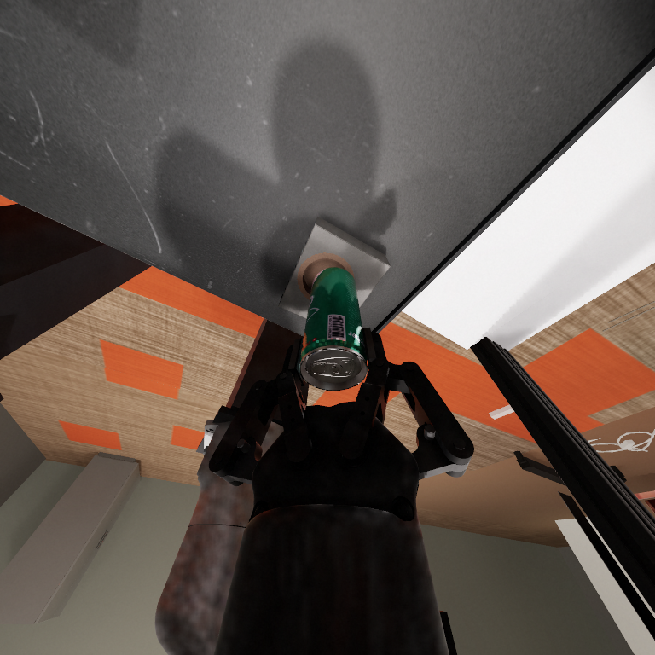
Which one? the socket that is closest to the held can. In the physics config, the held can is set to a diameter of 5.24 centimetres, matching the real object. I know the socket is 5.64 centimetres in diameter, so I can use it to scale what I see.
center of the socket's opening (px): (325, 281)
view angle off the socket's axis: 27°

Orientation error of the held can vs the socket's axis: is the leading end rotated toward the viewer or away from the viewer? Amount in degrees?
2° toward

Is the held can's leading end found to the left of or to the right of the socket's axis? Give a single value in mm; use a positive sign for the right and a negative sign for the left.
+10.3

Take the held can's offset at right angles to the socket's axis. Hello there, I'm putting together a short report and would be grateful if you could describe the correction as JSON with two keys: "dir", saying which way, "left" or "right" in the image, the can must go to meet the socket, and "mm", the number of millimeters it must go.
{"dir": "left", "mm": 10.3}
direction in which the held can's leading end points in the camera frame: [0.03, -0.65, 0.76]
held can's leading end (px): (334, 284)
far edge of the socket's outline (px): (325, 300)

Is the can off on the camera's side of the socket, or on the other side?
the other side

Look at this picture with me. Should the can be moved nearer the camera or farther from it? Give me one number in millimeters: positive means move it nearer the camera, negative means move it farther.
+2.9 mm
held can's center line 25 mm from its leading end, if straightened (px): (333, 294)
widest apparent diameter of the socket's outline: 46 px
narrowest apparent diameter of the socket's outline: 42 px
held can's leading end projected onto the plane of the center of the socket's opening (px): (334, 283)
